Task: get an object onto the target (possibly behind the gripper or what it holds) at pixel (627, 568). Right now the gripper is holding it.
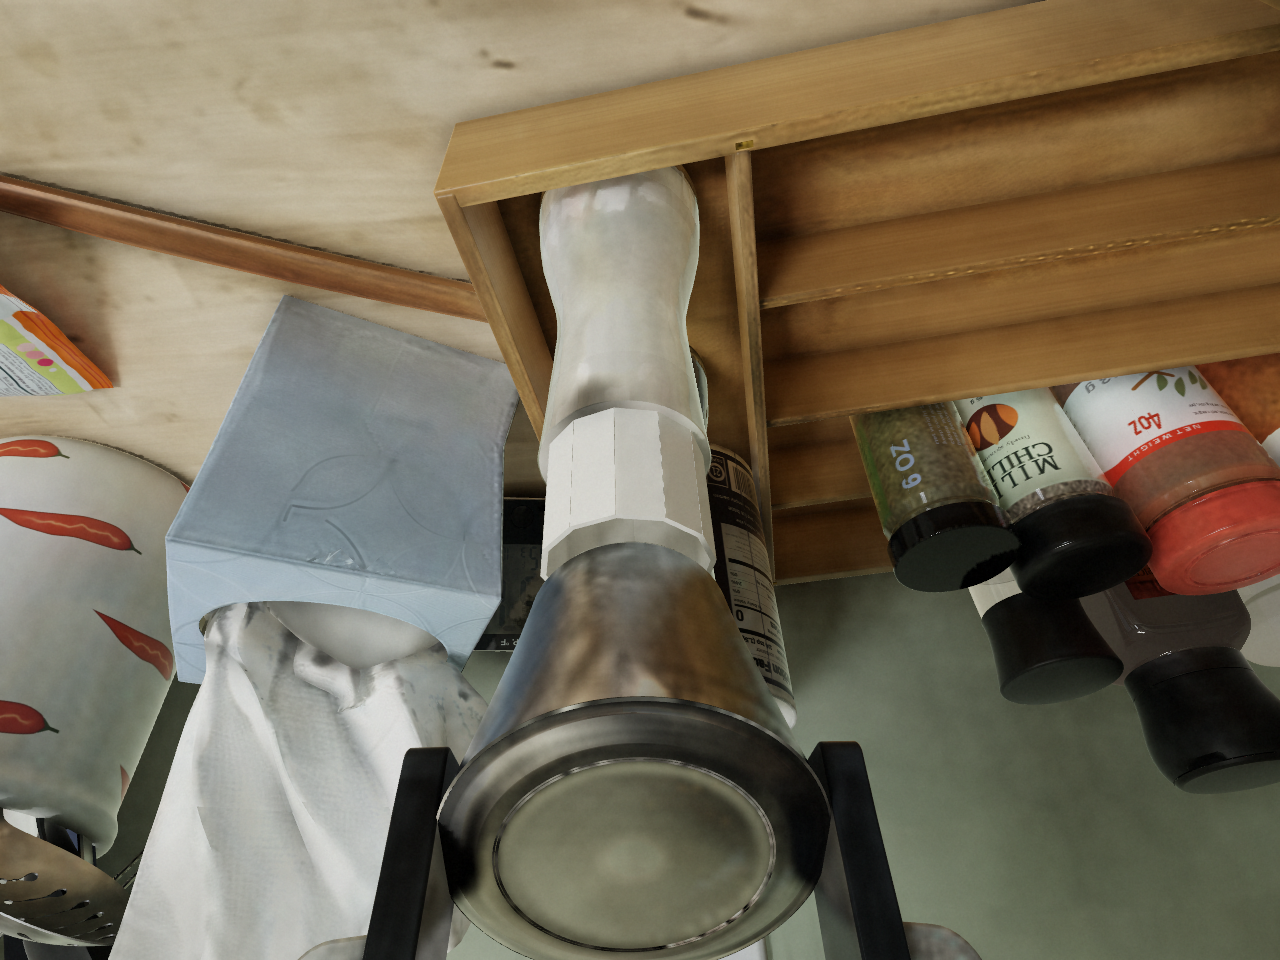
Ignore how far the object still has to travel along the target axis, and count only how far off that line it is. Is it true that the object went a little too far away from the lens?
Yes

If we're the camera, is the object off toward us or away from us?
away from us

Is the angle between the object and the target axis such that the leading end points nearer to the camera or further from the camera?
Further

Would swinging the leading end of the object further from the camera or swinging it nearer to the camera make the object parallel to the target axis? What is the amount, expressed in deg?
25° nearer

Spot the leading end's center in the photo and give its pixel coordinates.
(629, 628)

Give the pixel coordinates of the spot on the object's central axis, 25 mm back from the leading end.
(631, 702)

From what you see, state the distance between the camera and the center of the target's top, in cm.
16.9 cm

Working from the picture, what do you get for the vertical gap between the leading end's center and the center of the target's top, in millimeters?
12

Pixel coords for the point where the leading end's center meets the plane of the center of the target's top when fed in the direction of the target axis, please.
(628, 585)
